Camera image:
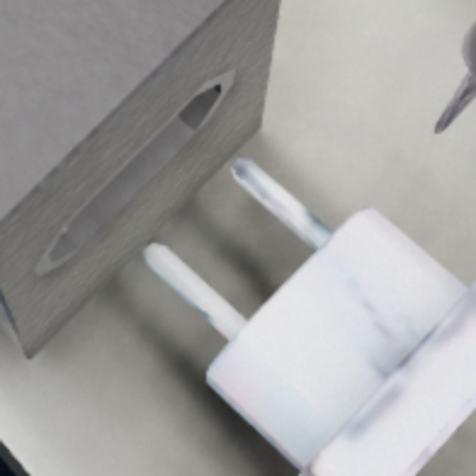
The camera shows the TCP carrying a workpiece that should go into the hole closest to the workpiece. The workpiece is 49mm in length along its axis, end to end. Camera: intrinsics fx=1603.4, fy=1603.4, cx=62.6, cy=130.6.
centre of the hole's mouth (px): (136, 172)
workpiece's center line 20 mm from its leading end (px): (293, 296)
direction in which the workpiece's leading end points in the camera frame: [-0.71, -0.65, 0.27]
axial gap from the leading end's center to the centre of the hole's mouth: 9.4 mm
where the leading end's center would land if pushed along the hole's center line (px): (146, 163)
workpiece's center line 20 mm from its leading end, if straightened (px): (293, 297)
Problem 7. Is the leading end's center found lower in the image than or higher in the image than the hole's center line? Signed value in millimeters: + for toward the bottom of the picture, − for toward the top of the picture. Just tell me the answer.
-2.0
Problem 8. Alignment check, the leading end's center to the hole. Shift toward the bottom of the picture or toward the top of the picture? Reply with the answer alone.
down
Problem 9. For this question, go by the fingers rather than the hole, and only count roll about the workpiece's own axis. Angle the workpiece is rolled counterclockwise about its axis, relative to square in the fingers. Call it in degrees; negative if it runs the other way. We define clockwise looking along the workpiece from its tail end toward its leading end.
-4
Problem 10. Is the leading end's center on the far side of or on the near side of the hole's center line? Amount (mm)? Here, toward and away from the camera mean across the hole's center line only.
0.4 mm to the far side
